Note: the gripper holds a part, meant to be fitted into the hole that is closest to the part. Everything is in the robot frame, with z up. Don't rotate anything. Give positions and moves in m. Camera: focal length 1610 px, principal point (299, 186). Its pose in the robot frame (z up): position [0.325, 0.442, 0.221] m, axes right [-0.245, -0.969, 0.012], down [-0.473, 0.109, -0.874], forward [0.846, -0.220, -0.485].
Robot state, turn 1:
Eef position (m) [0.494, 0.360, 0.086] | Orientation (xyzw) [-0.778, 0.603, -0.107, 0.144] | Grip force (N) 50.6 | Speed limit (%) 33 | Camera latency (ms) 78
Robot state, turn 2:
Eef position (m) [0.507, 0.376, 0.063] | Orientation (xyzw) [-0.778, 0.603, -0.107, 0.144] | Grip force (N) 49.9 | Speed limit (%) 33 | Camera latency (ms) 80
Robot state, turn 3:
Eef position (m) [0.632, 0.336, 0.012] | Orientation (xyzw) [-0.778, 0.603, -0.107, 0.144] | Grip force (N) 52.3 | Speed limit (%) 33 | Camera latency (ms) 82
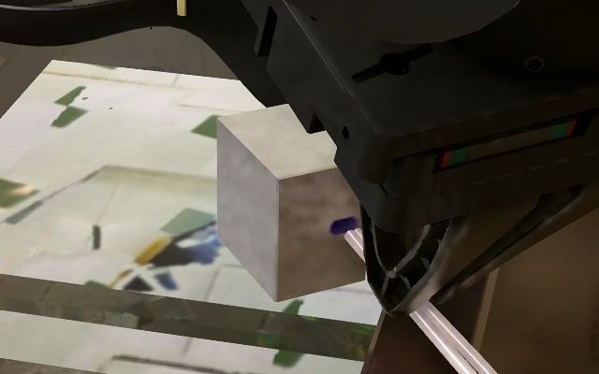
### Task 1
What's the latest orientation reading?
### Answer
[-0.778, 0.603, -0.107, 0.144]

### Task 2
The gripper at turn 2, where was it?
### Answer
[0.507, 0.376, 0.063]

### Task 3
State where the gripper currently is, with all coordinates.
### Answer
[0.632, 0.336, 0.012]

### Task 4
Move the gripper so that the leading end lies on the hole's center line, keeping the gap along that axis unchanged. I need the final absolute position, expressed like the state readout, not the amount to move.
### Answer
[0.632, 0.338, 0.014]
